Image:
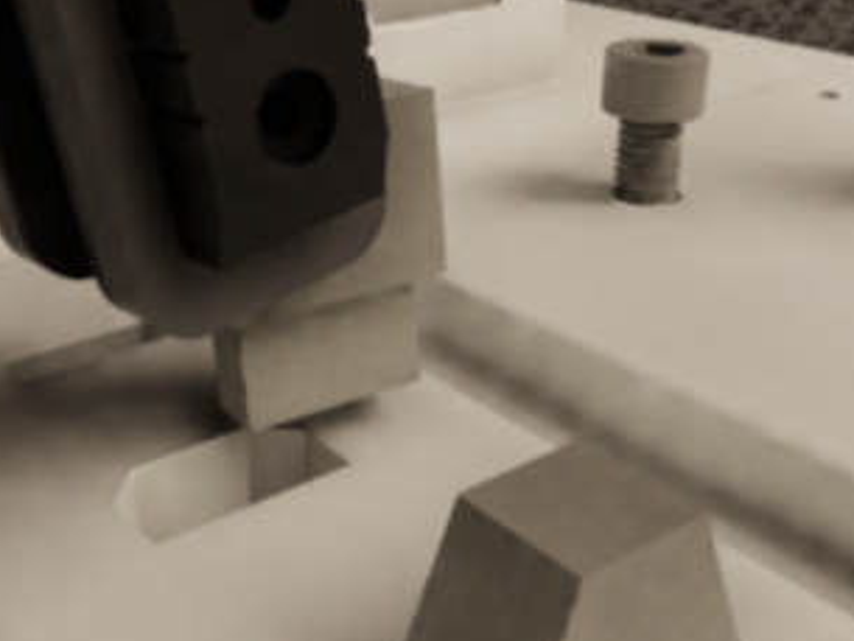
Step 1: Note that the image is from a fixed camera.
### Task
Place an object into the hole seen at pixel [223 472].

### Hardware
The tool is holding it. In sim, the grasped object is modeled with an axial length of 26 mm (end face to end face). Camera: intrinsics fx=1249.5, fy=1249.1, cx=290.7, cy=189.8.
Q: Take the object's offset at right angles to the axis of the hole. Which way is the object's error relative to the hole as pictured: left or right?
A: Right
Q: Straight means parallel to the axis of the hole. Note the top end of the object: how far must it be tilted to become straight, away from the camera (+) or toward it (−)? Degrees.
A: -5°
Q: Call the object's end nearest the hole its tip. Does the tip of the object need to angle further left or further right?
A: Further left
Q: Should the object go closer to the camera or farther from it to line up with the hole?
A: Closer
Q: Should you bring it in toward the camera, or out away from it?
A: In toward the camera
